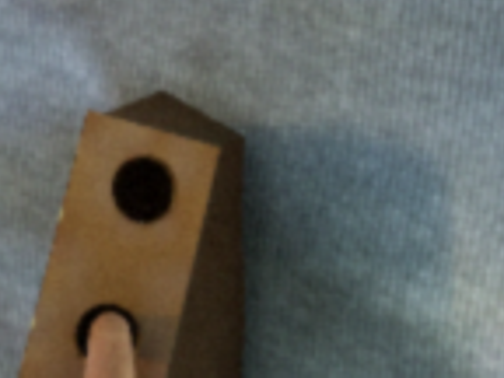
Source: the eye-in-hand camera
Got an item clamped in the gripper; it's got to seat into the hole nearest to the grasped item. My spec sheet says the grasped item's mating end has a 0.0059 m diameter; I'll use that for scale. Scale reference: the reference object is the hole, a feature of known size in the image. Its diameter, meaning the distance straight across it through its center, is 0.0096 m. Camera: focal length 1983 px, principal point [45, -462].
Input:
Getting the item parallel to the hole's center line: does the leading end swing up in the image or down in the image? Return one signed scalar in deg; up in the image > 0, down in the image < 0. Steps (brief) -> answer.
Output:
Leading end at [110, 332]
30 mm back along its center line: [110, 368]
If it were straight, that would be at [112, 346]
The difference has a component of 22.1 px down in the image
At about 8.42 px/mm, that's 22.1 / 8.42 = 2.6 mm
Its back end leans asin(2.6 / 30) = 5° that way, so its leading end points up in the image
Final answer: -5
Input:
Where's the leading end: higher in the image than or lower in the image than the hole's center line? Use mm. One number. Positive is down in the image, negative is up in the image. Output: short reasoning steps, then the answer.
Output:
Leading end at [110, 332], hole at [107, 339]
Gap along the axis ≈ 0.9 mm
Pushed straight in, it lands at [110, 332]
Its miss has a component of 7.5 px up in the image
Scale that way ≈ 7.52 px/mm
Offset = 7.5 / 7.52 = 1.0 mm
Final answer: -1.0
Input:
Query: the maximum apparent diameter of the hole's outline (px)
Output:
73
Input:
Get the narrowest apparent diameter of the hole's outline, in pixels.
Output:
67
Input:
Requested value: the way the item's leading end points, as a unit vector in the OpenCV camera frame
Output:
[0.03, 0.24, 0.97]
